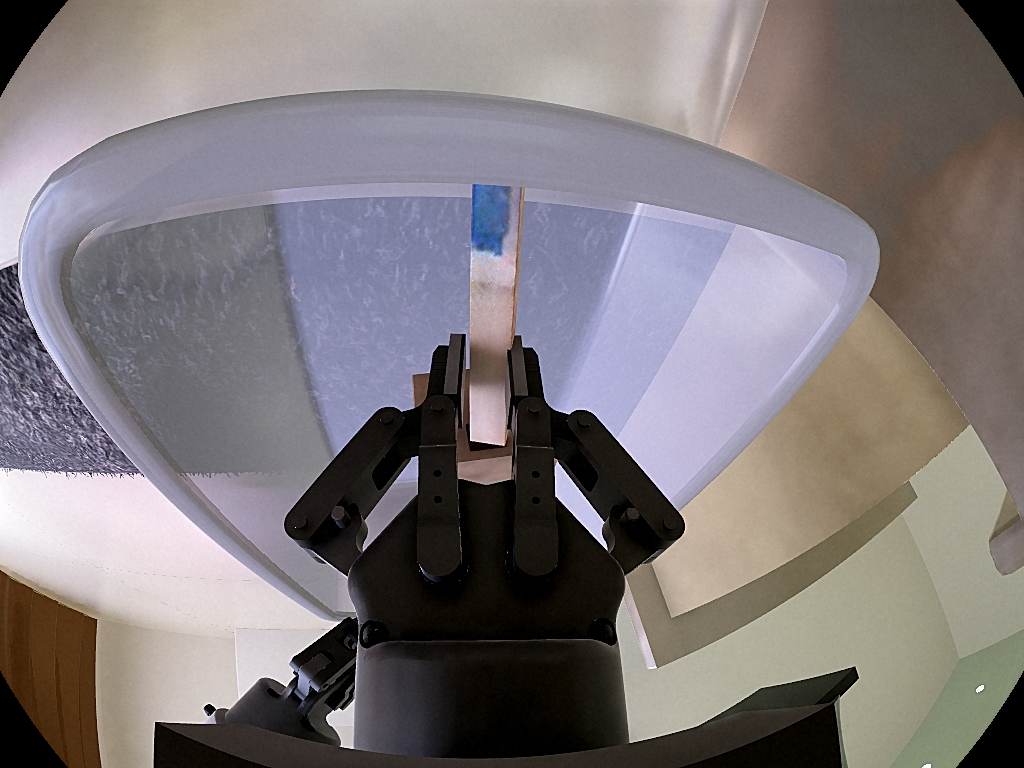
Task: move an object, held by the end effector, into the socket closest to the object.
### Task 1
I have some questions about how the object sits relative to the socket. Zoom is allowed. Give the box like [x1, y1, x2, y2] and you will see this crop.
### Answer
[380, 320, 570, 510]
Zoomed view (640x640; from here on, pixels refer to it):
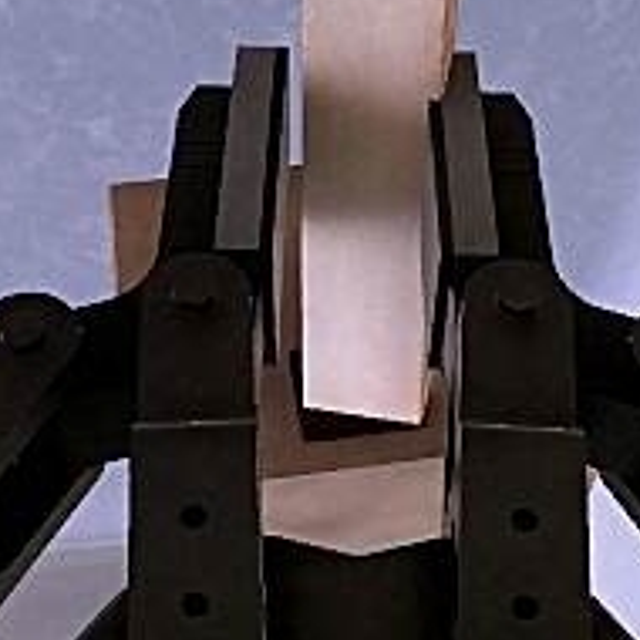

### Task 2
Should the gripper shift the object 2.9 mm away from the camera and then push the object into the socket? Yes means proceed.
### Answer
No. Swing the object's rear end 15° towards the camera, pivoting on its leading end. Twist it 21° counterclockwise, as seen from its rear end. Then make that move, and slide it straight in.

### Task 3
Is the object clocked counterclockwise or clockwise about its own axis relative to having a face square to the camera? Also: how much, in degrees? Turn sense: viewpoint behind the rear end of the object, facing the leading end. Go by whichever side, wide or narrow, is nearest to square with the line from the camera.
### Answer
9° clockwise

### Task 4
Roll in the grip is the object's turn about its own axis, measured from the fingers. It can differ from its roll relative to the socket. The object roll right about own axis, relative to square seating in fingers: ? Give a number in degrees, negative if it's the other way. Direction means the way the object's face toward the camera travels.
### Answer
-11
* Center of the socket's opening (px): [369, 386]
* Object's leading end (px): [368, 391]
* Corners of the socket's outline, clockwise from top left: [286, 349], [432, 332], [455, 423], [302, 443]
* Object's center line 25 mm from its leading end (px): [373, 258]
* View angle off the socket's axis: 34°
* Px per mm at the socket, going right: 6.5
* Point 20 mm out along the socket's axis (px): [374, 308]
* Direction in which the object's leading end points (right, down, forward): [-0.06, 0.83, 0.56]
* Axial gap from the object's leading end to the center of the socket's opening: 2.9 mm
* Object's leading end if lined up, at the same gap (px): [370, 375]
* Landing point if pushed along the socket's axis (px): [367, 401]
